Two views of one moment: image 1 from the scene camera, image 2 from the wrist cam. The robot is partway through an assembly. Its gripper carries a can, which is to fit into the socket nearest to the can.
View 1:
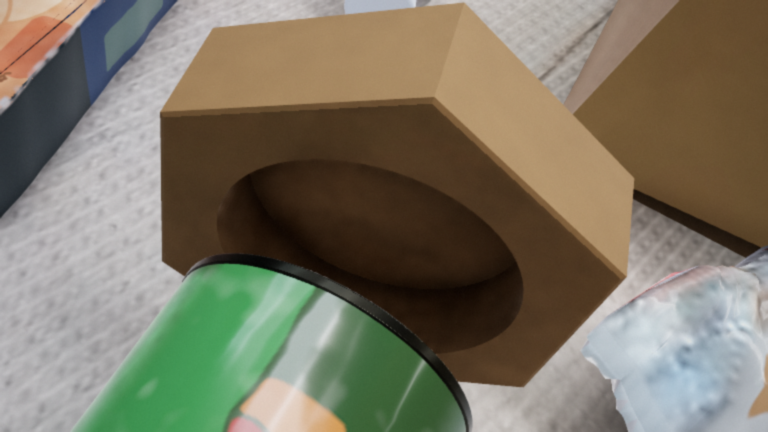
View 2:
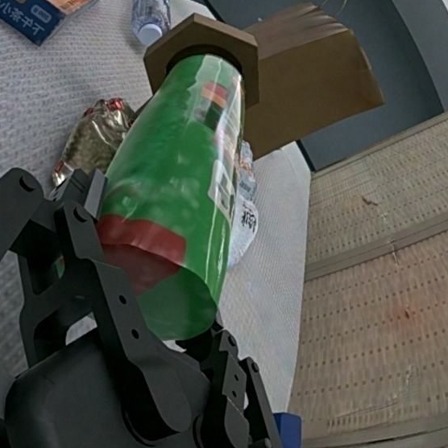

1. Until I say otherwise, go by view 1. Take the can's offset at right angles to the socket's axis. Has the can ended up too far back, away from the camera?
No
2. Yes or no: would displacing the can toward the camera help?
No
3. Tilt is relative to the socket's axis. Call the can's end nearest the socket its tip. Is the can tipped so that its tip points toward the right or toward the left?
Its tip points toward the right.
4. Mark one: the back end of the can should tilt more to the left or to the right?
right
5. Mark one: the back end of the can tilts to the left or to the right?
left
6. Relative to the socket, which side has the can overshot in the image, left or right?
Left
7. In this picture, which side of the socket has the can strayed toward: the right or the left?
It has strayed toward the left.
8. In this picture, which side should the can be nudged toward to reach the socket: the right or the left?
It should be nudged toward the right.
